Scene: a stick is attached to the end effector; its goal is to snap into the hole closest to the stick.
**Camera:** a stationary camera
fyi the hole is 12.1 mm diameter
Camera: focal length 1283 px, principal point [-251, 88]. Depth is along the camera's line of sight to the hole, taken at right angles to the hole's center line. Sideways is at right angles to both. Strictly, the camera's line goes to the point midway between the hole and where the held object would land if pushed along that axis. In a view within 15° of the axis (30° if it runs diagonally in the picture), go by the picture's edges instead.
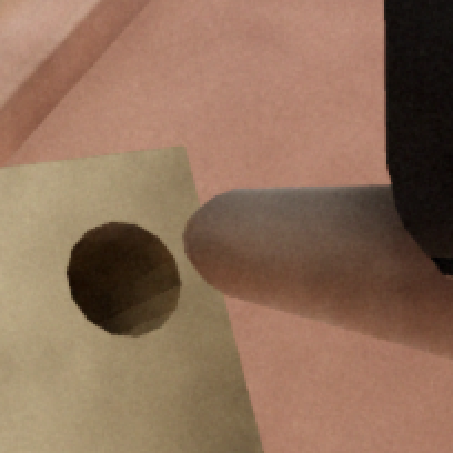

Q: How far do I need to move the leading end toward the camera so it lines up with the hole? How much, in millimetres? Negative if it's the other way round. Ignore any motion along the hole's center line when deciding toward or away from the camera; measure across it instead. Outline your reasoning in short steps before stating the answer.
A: Leading end at [218, 240], hole at [123, 278]
Gap along the axis ≈ 26.4 mm
Pushed straight in, it lands at [110, 295]
Its miss has a component of 20.3 px toward the camera
Scale that way ≈ 9.06 px/mm
Offset = 20.3 / 9.06 = 2.2 mm
=> -2.2
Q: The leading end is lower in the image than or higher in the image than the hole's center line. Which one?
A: lower
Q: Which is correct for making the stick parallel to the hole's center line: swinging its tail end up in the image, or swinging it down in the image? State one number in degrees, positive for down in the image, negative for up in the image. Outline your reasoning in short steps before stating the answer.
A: Leading end at [218, 240]
20 mm back along its center line: [360, 258]
If it were straight, that would be at [339, 177]
The difference has a component of 82.0 px down in the image
At about 15.29 px/mm, that's 82.0 / 15.29 = 5.4 mm
Its tail end leans asin(5.4 / 20) = 16° that way, so its leading end points up in the image
=> -16
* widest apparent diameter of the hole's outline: 120 px
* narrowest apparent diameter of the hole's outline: 106 px
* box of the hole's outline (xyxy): [66, 221, 180, 336]
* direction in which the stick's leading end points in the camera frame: [-0.12, 0.06, 0.99]
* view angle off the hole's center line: 23°
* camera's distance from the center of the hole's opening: 14.0 cm
